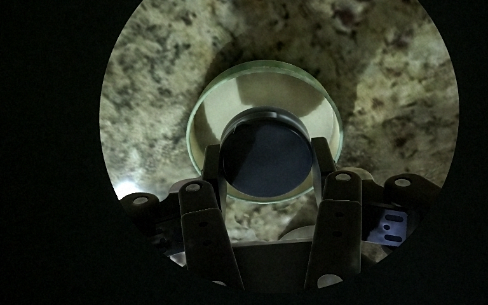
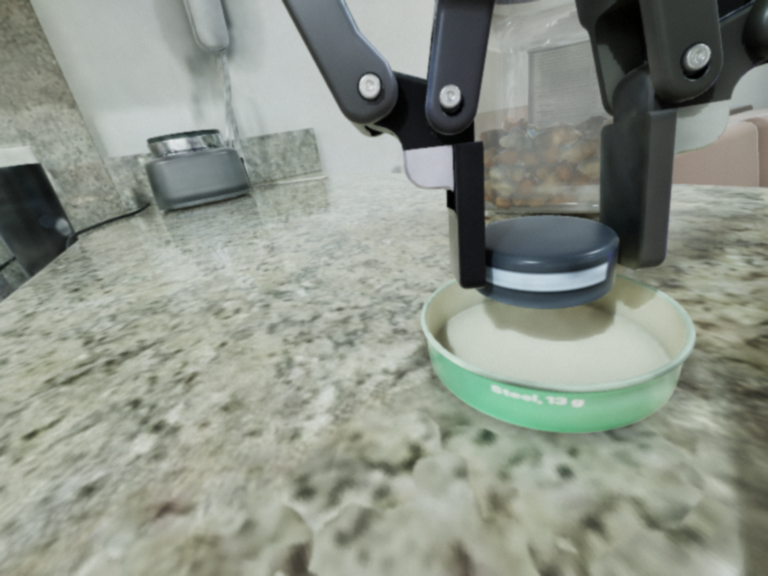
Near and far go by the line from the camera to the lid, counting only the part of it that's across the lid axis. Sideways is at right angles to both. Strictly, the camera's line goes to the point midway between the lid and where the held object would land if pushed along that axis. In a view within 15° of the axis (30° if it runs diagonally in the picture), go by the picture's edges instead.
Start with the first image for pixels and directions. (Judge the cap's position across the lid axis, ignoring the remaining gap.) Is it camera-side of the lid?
Yes.
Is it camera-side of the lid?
Yes.
